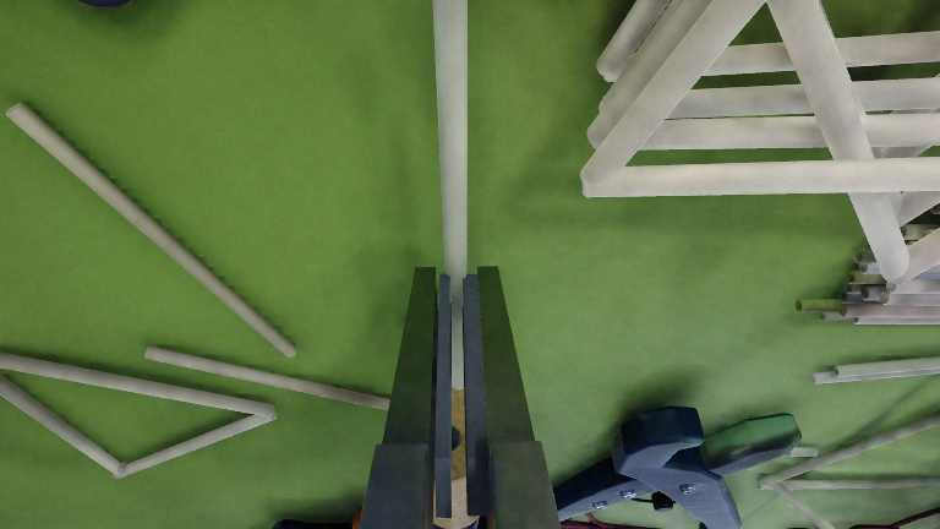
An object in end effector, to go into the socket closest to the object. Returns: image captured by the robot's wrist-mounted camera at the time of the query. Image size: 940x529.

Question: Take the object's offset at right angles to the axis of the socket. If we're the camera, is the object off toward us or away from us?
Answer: away from us
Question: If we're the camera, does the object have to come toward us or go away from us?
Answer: toward us
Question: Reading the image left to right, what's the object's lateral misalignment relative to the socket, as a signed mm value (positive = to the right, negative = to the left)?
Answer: +4 mm
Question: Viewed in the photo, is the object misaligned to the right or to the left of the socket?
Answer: Right
